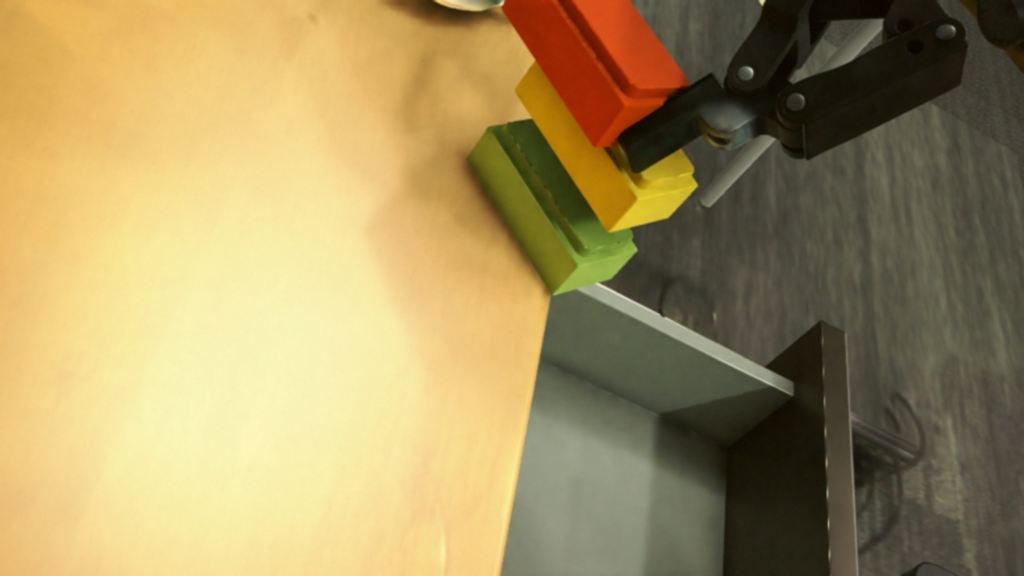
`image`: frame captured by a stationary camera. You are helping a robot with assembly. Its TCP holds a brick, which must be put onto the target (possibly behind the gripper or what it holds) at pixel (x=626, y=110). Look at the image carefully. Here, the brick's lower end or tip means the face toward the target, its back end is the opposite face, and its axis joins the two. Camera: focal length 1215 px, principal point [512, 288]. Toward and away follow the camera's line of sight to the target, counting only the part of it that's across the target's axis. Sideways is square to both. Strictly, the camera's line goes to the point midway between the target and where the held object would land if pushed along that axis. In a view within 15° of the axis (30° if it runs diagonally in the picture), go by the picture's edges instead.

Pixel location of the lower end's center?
[581, 75]

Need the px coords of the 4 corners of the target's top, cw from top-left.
[554, 48], [607, 43], [698, 172], [647, 183]

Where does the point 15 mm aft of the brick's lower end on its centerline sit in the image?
[603, 41]

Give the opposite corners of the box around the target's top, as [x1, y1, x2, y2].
[554, 43, 698, 183]

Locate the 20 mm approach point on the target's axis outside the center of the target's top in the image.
[659, 70]

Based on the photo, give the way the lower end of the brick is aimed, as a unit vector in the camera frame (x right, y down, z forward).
[-0.45, 0.61, 0.66]

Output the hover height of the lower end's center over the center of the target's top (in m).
0.006

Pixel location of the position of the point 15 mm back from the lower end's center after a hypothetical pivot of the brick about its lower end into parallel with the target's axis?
[604, 43]

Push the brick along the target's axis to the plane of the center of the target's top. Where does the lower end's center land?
[572, 87]

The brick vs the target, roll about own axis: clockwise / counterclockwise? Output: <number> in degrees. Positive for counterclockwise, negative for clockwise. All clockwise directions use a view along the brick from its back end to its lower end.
-5

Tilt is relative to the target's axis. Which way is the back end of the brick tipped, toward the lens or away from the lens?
Away from the lens
